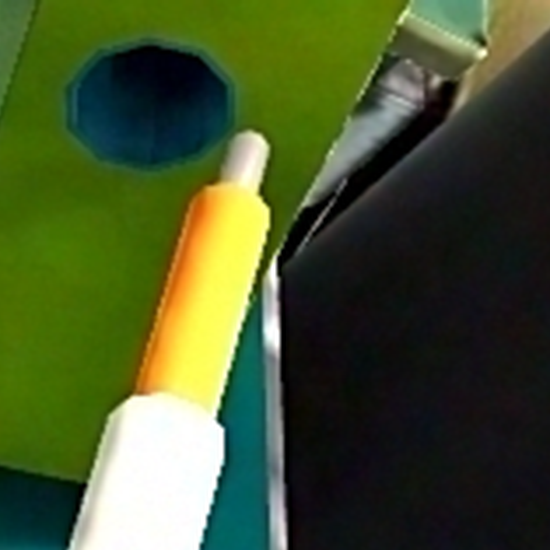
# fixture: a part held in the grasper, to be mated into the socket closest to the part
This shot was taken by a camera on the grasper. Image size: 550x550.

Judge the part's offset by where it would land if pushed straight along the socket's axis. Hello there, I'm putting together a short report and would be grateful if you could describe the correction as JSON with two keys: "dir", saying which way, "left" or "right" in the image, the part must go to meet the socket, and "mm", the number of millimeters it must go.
{"dir": "left", "mm": 7}

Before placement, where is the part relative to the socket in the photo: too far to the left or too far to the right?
It's too far to the right.

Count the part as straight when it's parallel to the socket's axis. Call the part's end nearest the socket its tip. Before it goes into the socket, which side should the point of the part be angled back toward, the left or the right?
It should be angled back toward the left.

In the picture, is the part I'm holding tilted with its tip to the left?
No

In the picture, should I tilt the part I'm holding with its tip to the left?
Yes

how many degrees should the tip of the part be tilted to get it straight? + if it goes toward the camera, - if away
+3°

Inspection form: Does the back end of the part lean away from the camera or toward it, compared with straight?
The back end leans 3° toward the camera.
